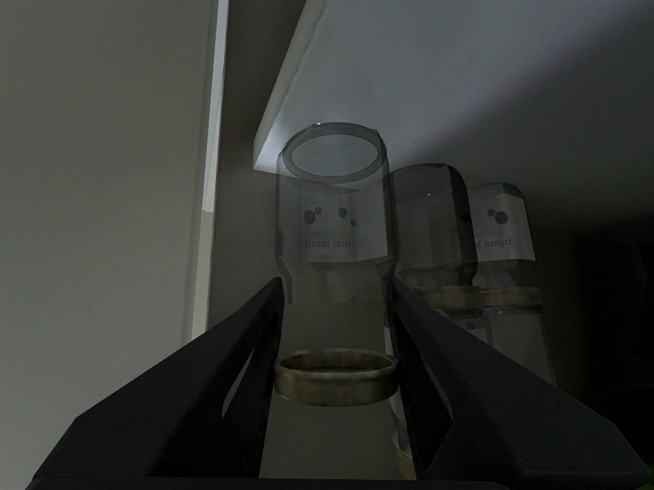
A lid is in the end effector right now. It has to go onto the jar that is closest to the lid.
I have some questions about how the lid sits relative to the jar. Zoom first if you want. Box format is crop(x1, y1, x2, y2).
crop(280, 240, 460, 420)
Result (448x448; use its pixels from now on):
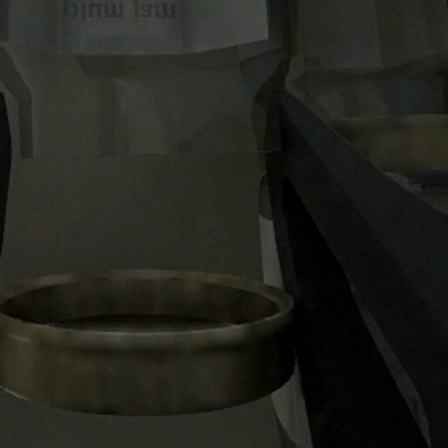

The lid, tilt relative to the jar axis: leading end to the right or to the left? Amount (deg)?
right, 1 deg

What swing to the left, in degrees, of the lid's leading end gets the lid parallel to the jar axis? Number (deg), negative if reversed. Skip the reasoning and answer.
1

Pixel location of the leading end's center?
(138,294)

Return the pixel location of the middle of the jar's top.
(149,155)

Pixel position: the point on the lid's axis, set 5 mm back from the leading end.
(138,328)

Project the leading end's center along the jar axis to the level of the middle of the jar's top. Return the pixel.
(134,155)
